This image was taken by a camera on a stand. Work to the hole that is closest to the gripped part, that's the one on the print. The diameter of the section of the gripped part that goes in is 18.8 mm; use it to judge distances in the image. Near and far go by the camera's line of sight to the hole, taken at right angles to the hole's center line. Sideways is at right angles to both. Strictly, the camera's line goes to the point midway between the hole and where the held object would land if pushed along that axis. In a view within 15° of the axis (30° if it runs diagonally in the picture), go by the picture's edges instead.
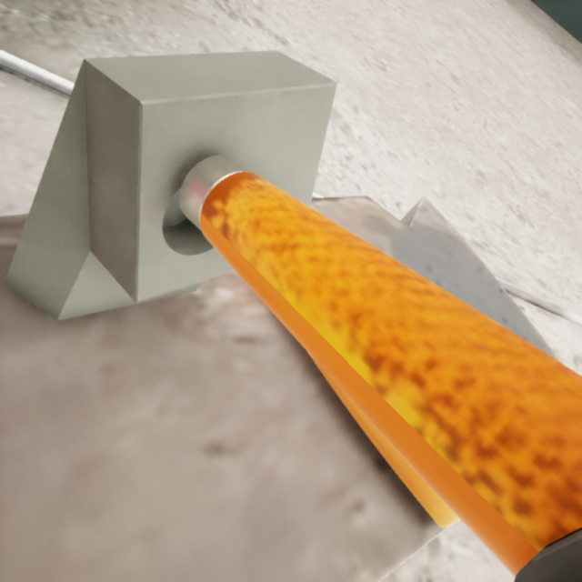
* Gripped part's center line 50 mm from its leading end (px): (350, 306)
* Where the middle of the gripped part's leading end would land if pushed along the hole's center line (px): (200, 180)
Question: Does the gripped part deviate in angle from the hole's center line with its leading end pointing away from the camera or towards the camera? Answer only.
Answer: Away
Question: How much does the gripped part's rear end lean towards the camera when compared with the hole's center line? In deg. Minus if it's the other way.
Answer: +2
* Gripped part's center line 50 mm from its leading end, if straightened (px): (355, 306)
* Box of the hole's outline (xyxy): [162, 170, 242, 255]
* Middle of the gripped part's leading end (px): (208, 186)
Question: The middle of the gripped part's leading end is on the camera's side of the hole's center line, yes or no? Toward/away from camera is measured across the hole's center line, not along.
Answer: Yes
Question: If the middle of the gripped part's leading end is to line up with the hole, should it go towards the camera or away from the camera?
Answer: Away
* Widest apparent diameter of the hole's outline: 95 px
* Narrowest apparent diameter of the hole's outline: 67 px
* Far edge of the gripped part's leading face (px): (228, 204)
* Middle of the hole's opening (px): (204, 214)
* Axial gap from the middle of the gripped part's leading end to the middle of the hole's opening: 3.2 mm
